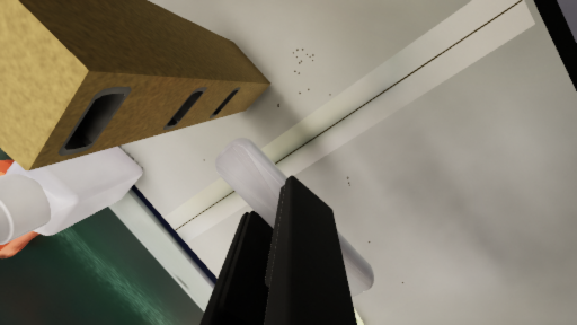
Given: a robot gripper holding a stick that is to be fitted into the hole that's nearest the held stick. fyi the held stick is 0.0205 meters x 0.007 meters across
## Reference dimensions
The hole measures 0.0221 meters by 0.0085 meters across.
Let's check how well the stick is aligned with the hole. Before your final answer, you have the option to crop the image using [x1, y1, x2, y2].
[140, 20, 340, 220]
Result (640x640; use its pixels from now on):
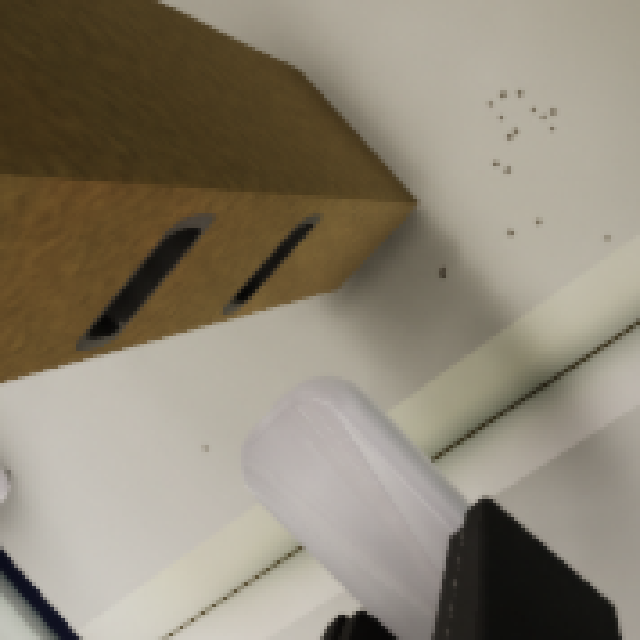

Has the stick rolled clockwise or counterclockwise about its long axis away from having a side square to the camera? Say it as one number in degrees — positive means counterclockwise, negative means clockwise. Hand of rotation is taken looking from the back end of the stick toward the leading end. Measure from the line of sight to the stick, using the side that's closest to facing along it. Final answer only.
31.9

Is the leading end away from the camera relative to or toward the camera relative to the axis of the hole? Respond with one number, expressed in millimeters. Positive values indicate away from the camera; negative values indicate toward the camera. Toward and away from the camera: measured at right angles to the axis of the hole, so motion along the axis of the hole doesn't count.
-11.8

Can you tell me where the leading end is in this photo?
[271, 407]

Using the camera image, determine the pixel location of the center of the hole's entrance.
[142, 284]

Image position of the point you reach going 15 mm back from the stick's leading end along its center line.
[353, 492]

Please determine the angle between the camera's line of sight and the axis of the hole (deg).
71.8 deg

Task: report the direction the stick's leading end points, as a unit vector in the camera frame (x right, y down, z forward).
[-0.68, -0.72, -0.12]

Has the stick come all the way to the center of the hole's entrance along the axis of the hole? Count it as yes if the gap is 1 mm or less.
no

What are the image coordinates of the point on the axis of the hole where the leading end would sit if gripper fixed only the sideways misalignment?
[273, 418]

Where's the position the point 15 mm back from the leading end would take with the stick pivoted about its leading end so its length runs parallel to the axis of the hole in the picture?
[353, 492]

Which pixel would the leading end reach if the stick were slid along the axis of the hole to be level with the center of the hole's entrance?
[125, 257]
